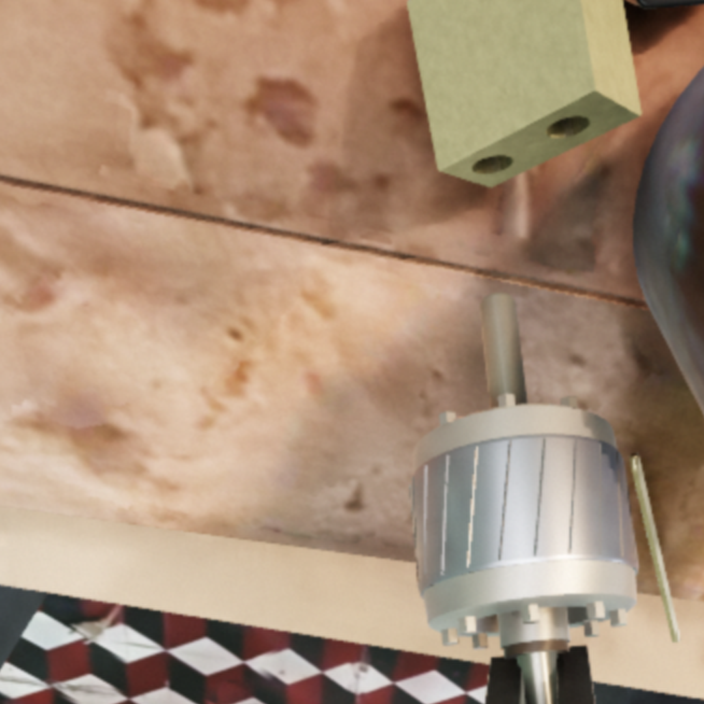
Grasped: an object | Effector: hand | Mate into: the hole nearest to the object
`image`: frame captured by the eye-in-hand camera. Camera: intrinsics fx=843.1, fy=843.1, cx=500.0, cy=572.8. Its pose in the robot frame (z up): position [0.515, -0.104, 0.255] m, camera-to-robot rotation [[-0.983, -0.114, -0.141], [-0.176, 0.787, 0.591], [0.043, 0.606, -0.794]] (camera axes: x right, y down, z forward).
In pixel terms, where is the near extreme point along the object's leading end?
(495, 291)

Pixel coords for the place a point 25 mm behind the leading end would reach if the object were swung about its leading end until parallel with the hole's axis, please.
(517, 414)

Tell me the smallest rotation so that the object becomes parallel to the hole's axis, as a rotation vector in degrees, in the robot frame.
[-15, -8, 3]

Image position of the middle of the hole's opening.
(492, 165)

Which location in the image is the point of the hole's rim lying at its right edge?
(513, 160)

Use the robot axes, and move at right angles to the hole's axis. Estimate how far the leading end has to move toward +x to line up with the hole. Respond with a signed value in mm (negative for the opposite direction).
-4

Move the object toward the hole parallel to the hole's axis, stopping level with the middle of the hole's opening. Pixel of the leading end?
(473, 168)

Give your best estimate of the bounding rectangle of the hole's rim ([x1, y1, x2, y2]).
[471, 155, 513, 174]

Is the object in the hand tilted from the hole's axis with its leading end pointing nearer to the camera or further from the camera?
Further

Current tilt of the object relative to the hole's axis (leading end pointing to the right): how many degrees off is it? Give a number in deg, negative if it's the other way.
+3

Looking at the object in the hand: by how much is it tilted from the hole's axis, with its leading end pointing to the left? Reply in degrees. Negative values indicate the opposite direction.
-3

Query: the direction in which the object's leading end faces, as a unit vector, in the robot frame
[0.18, -0.62, -0.76]

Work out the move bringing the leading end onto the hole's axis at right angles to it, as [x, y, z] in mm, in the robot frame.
[-4.0, -1.4, -0.2]

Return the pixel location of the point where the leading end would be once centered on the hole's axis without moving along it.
(516, 297)

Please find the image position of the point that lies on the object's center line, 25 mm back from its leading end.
(509, 407)

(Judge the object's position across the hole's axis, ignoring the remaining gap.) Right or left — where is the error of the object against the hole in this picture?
Left

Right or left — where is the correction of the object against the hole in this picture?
Right

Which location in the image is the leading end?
(497, 300)
